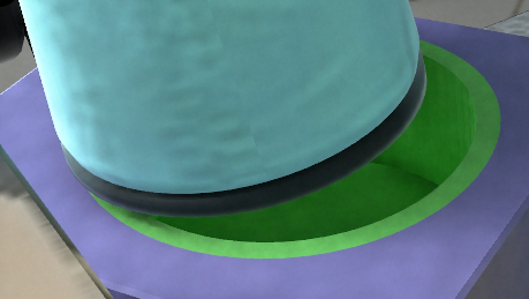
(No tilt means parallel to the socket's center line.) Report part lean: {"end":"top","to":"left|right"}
{"end":"top","to":"left"}

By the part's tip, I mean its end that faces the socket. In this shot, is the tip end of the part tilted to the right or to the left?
It's tilted to the right.

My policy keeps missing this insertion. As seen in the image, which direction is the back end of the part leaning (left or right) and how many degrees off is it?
Left, 6 degrees

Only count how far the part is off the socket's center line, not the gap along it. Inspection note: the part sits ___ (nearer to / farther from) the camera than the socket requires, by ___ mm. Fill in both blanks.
Farther from, 1.8 mm

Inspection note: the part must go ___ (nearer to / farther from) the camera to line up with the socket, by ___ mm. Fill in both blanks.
Nearer to, 1.8 mm

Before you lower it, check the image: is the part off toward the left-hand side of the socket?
Yes

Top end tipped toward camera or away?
away

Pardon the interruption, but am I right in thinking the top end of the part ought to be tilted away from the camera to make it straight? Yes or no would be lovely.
No
